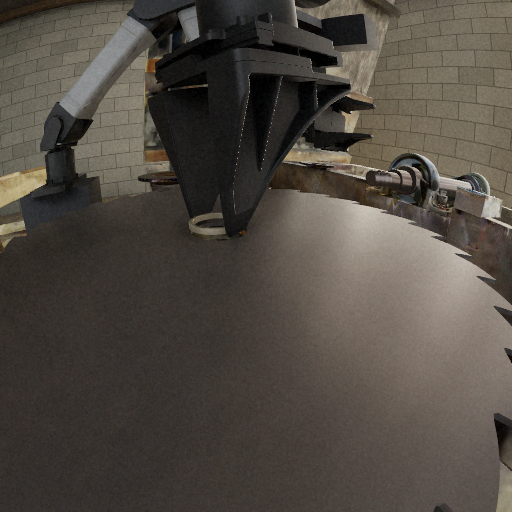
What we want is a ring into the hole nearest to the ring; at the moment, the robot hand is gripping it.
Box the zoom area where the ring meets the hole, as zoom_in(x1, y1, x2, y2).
zoom_in(170, 170, 280, 280)
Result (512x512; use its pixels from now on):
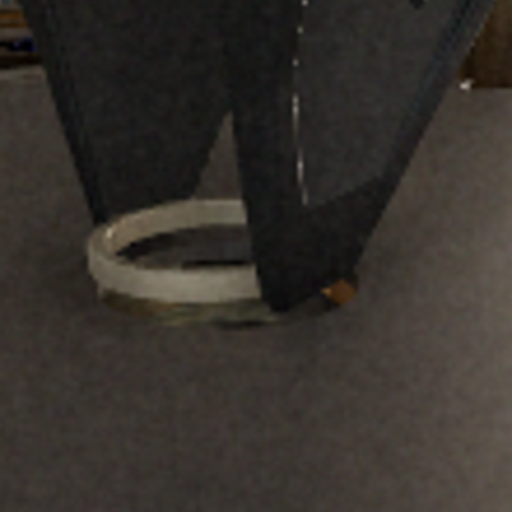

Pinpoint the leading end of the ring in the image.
[215, 257]

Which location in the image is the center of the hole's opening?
[229, 282]

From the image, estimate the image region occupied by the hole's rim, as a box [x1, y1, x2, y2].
[99, 243, 359, 329]

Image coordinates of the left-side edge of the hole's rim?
[98, 286]

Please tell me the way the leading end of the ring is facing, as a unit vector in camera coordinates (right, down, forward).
[-0.01, 0.90, 0.43]

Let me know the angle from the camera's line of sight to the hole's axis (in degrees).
71

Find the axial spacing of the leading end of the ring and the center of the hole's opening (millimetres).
2

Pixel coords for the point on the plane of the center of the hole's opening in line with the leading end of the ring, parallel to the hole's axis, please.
[215, 271]

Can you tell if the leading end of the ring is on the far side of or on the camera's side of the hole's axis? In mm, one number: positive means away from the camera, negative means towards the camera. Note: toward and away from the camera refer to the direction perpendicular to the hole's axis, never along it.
4

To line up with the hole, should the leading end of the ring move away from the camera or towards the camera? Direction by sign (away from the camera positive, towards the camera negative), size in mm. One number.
-4

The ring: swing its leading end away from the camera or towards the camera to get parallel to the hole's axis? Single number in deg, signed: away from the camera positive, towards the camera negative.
-1

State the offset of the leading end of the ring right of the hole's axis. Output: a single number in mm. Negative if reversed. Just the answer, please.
-2

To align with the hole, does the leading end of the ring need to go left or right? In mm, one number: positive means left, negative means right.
-2
